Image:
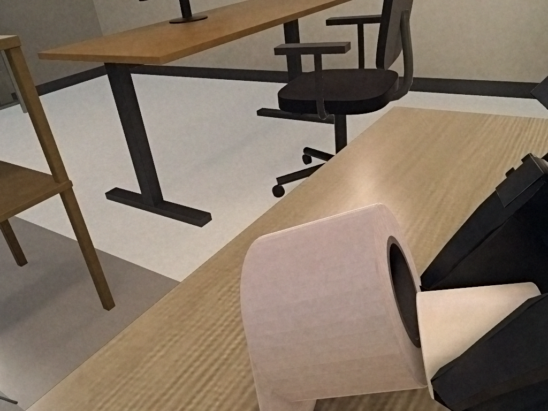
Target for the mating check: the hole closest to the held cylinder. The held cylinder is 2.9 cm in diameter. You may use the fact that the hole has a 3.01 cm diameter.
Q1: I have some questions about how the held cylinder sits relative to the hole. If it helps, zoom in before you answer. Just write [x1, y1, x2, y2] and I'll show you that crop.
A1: [268, 131, 548, 411]
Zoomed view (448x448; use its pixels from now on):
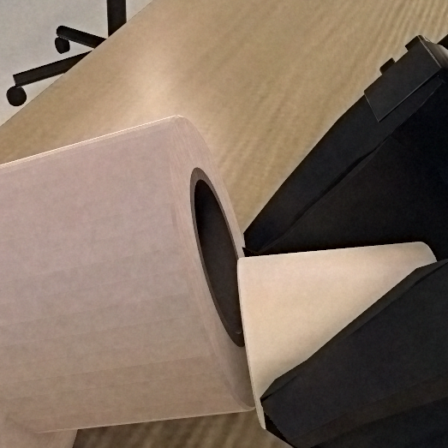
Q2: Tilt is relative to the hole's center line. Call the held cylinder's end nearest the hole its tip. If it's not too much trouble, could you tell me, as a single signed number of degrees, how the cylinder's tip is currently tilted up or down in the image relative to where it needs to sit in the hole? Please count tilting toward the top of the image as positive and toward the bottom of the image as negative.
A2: +6°
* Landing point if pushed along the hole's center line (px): (231, 343)
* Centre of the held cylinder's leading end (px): (249, 340)
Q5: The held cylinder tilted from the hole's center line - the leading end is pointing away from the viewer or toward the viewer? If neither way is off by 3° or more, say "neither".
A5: Toward
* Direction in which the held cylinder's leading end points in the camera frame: [-0.93, 0.15, 0.32]
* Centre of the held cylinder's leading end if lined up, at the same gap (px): (236, 251)
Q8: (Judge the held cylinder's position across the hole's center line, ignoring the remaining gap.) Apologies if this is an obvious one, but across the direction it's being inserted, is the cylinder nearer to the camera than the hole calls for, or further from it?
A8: nearer
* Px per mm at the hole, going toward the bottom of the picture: 5.3
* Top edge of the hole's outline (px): (202, 179)
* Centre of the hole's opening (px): (220, 254)
